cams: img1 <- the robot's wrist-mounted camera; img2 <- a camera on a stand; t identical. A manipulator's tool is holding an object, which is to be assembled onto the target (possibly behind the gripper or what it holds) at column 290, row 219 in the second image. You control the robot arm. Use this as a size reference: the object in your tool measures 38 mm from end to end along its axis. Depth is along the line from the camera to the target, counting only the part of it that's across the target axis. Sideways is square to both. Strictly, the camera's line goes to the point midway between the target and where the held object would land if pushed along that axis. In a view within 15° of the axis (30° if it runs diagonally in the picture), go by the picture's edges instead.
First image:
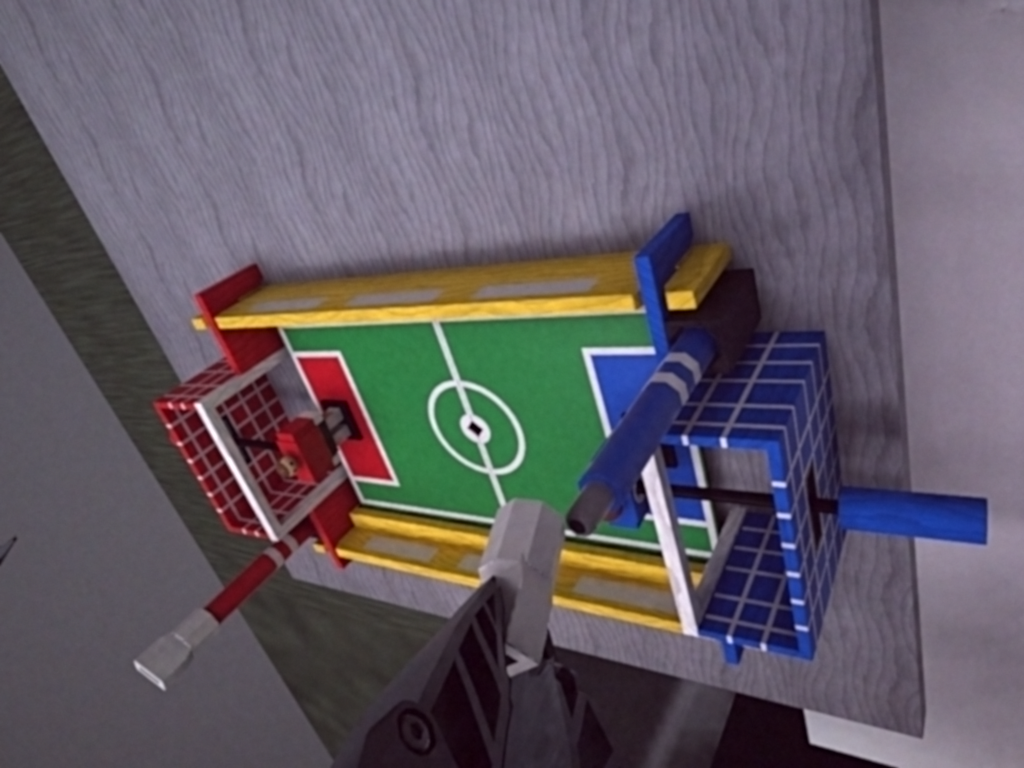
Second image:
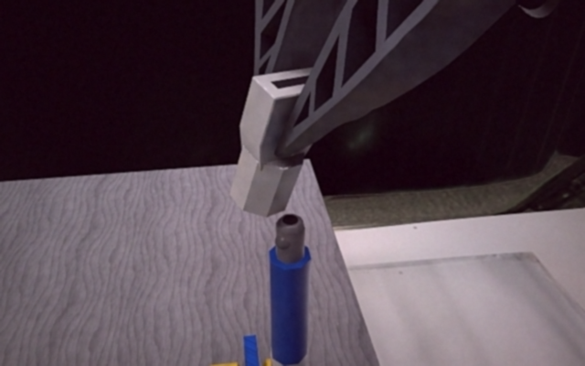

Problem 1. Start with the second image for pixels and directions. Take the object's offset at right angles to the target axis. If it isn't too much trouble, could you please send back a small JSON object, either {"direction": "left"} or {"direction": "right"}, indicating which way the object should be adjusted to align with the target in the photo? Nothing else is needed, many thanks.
{"direction": "right"}
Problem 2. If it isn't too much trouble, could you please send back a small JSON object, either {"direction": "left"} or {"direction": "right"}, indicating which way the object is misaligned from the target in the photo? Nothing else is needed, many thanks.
{"direction": "left"}
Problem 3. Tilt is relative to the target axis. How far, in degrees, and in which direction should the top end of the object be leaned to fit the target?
15° to the left
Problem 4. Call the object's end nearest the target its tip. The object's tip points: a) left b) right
a
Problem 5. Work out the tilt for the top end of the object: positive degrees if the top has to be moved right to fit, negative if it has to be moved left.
-15°
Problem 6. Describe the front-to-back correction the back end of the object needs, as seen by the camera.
Leaning away from the camera
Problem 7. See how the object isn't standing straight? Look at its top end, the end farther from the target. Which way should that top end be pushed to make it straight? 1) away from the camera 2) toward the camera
1
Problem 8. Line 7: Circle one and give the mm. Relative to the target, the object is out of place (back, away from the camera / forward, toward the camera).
Back, away from the camera, 4.2 mm
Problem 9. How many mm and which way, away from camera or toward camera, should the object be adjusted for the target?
4.2 mm toward the camera.
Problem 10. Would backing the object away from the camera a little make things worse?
Yes
